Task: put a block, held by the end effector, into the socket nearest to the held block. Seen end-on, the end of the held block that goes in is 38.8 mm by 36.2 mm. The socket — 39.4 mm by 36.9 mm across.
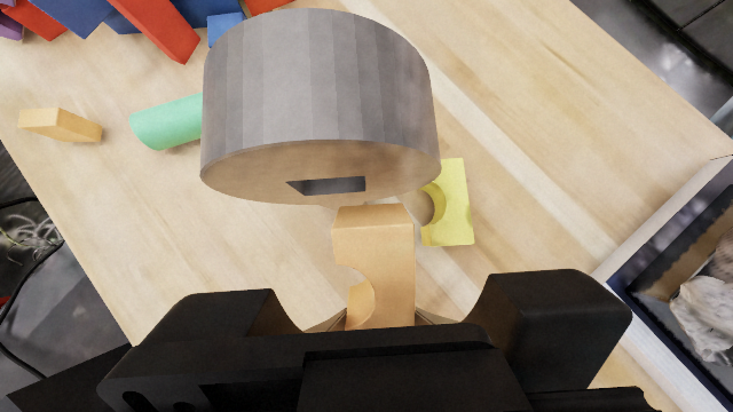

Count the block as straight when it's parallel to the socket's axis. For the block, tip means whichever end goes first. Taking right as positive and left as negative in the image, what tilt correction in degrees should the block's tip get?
2°
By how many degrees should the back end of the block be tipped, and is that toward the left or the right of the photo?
2°, toward the left.
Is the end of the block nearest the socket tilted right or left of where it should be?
left
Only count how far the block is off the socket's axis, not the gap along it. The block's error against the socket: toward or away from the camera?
Toward
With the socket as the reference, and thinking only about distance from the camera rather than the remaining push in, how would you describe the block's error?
Closer to the camera than the target
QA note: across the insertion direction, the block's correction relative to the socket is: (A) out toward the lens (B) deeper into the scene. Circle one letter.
B
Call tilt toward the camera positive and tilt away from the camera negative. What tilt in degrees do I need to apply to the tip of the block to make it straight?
-27°
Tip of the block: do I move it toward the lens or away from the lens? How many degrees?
Away from the lens, 27°
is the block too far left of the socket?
no
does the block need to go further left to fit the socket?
yes
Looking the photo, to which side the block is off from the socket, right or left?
Right
